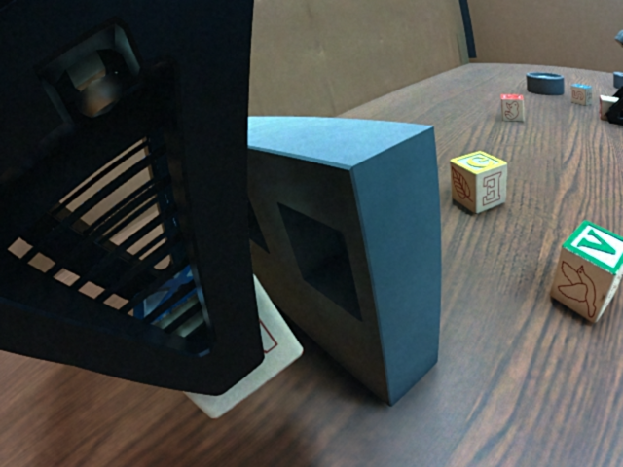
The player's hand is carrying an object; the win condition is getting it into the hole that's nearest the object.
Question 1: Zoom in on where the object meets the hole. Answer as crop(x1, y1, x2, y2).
crop(120, 70, 430, 380)
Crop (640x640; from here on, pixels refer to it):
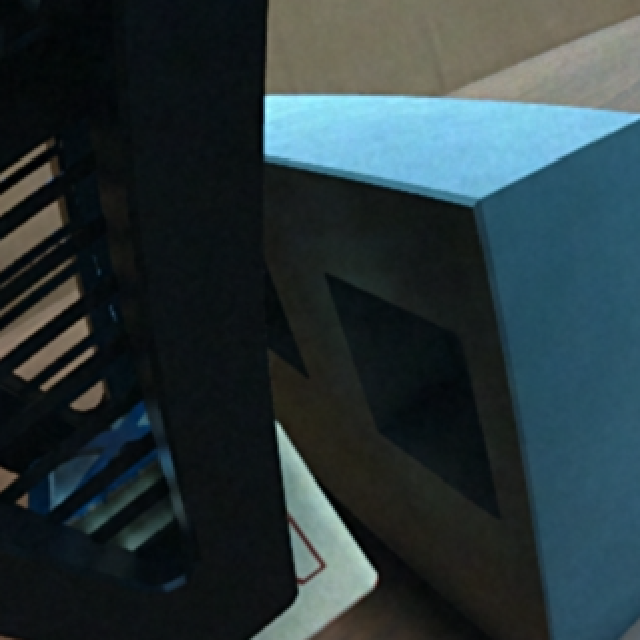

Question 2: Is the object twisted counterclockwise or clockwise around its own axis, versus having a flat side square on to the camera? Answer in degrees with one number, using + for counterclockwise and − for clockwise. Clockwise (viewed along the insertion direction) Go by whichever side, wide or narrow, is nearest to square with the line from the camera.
-25

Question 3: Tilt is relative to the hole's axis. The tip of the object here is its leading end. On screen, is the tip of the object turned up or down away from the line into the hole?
up

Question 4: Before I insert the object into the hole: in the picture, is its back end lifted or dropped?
Dropped

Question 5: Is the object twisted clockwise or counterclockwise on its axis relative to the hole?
Counterclockwise

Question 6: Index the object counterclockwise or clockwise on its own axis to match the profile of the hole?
Clockwise

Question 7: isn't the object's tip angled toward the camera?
yes

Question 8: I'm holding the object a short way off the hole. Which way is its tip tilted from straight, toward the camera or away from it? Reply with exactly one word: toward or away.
toward

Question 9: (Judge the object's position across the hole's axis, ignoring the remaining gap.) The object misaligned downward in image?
No

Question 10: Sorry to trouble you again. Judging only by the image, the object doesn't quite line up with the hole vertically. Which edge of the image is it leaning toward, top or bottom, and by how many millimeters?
Top, 2 mm

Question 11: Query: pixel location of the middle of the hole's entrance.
(410, 394)

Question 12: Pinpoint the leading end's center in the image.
(281, 457)

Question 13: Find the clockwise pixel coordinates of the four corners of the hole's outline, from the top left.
(323, 270), (460, 335), (501, 522), (377, 431)

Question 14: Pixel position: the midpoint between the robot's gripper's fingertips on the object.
(193, 546)

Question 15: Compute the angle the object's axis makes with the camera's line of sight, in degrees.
83

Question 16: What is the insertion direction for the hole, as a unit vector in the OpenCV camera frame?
[0.79, -0.48, 0.40]

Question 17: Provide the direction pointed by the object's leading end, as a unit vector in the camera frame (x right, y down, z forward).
[0.76, -0.54, 0.35]

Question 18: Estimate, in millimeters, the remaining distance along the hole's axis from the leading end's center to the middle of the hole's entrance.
20 mm

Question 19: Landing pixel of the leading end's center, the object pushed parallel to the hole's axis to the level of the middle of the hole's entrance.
(403, 379)
